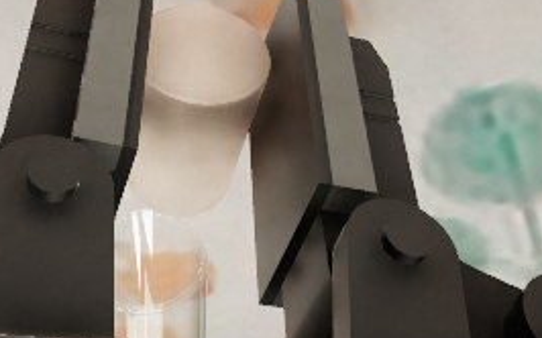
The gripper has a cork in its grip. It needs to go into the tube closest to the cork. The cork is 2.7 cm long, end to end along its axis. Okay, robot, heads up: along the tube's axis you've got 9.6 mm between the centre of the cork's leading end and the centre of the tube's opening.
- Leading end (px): [177, 175]
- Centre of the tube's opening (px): [144, 256]
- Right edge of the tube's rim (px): [201, 254]
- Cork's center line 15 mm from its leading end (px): [189, 110]
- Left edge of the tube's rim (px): [86, 258]
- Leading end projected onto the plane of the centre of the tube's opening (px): [177, 218]
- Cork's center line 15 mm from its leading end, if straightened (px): [178, 102]
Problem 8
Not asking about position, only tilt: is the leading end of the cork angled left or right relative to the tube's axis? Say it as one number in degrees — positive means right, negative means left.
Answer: -6
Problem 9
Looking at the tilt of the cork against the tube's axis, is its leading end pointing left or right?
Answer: Left
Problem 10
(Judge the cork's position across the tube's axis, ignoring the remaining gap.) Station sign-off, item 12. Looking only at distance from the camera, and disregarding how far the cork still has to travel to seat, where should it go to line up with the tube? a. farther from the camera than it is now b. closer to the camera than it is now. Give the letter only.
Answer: b
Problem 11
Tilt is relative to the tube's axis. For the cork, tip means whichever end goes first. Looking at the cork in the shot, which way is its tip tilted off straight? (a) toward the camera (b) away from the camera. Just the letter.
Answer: b
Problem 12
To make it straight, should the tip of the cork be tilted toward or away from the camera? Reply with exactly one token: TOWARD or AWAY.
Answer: TOWARD
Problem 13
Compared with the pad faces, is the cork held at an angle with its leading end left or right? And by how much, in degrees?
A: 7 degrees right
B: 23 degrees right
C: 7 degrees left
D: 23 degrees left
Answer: A
